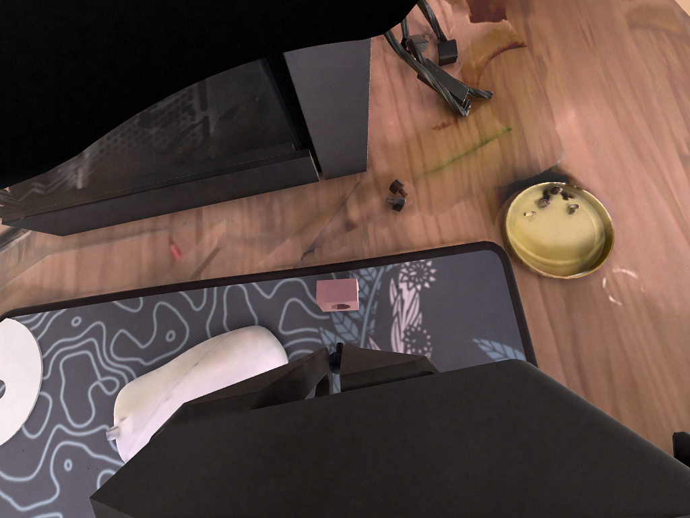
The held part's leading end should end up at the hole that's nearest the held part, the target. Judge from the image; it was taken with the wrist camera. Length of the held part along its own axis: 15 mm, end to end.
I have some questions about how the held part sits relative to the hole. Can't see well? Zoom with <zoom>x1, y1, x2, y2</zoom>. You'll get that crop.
<zoom>300, 290, 410, 400</zoom>
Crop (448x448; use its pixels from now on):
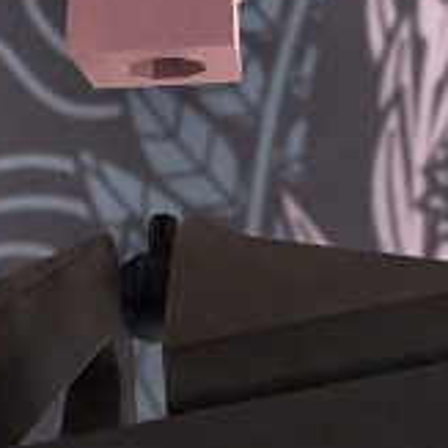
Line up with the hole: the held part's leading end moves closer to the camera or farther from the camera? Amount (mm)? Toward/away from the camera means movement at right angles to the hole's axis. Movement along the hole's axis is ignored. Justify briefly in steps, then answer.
Leading end at (164, 220), hole at (164, 68)
Gap along the axis ≈ 18.5 mm
Pushed straight in, it lands at (161, 83)
Its miss has a component of 14.1 px farther from the camera
Scale that way ≈ 1.8 px/mm
Offset = 14.1 / 1.8 = 7.8 mm
Answer: 7.8 mm closer
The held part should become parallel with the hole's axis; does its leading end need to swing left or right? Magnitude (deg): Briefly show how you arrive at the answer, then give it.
Leading end at (164, 220)
10 mm back along its center line: (160, 295)
If it were straight, that would be at (165, 303)
The difference has a component of 5.2 px left
At about 7.89 px/mm, that's 5.2 / 7.89 = 0.7 mm
Its rear end leans asin(0.7 / 10) = 4° that way, so its leading end points right
Answer: 4° left
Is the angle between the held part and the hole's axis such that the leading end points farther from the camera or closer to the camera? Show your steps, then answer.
If it were straight, the held part would be seen about 84° from end-on
It's seen about 60° from end-on
Its rear end leans 84 - 60 = 24° closer to the camera, so its leading end points farther from the camera
Answer: Farther
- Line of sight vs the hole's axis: 75°
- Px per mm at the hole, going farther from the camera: 1.9
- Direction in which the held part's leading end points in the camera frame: [0.03, -0.63, 0.78]
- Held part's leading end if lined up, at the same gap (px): (167, 214)
